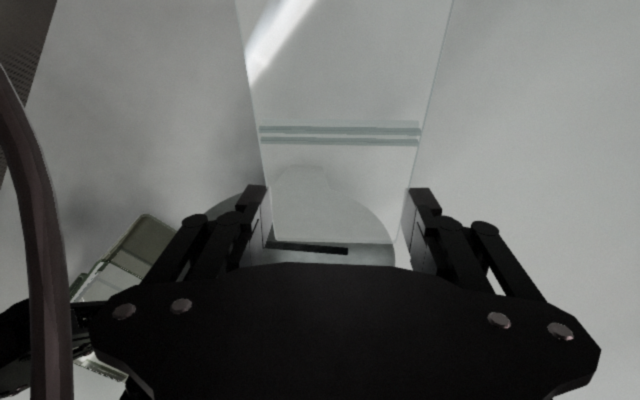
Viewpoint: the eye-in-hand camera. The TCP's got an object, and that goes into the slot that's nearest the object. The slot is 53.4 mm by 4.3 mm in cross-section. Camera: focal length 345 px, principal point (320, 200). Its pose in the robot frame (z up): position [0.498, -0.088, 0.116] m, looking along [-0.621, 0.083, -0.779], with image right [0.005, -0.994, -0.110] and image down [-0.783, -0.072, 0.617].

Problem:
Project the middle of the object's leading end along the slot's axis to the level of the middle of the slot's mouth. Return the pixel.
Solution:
(335, 245)

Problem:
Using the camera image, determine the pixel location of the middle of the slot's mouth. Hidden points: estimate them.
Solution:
(285, 246)

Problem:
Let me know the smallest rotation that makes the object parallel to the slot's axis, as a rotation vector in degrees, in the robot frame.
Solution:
[0, 8, 0]

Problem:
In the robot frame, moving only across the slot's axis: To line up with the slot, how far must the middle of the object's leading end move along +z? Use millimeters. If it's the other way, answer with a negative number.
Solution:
3

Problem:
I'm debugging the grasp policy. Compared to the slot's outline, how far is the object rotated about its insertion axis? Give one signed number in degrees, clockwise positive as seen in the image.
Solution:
-4°

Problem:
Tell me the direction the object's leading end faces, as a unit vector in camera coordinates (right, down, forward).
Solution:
[0.01, 0.70, 0.72]

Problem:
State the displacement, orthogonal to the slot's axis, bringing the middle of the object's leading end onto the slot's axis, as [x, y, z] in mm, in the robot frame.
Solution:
[0.0, 21.0, 3.0]

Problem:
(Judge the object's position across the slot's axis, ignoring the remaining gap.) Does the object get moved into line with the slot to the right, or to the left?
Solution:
left

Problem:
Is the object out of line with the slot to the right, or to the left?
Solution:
right

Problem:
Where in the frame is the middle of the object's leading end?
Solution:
(335, 241)

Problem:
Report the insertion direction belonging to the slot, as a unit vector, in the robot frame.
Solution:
[-1.00, 0.00, 0.00]

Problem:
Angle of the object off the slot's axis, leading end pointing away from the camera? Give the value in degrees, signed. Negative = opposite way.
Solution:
7

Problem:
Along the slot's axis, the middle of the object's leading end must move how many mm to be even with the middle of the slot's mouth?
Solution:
3 mm

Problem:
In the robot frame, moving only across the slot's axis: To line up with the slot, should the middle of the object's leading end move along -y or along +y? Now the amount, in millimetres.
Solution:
21 mm +y

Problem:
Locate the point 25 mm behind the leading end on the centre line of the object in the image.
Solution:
(336, 200)

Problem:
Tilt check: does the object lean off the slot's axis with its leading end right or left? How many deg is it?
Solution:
1° right

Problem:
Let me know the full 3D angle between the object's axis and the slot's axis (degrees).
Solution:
8
